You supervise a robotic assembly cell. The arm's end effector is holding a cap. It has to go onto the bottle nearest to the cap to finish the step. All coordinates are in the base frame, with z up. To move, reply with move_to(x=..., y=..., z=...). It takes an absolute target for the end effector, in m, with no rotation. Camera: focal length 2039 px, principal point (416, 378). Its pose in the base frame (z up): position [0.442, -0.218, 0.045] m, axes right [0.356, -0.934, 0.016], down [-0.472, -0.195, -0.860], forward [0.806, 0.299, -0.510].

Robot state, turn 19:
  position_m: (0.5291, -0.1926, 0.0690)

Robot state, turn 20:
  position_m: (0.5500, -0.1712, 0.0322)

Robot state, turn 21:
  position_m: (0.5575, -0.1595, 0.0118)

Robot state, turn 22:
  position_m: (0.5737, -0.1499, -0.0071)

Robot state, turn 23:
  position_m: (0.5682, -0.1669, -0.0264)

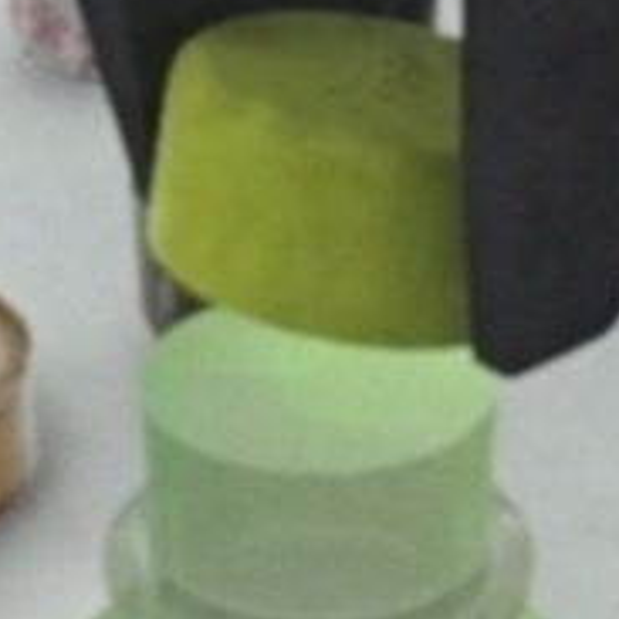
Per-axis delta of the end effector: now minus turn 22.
(-0.0055, -0.0170, -0.0193)
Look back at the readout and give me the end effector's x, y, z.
(0.5682, -0.1669, -0.0264)
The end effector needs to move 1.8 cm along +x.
move_to(x=0.5862, y=-0.1669, z=-0.0264)
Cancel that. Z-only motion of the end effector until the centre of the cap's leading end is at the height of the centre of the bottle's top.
move_to(x=0.5682, y=-0.1669, z=-0.0320)
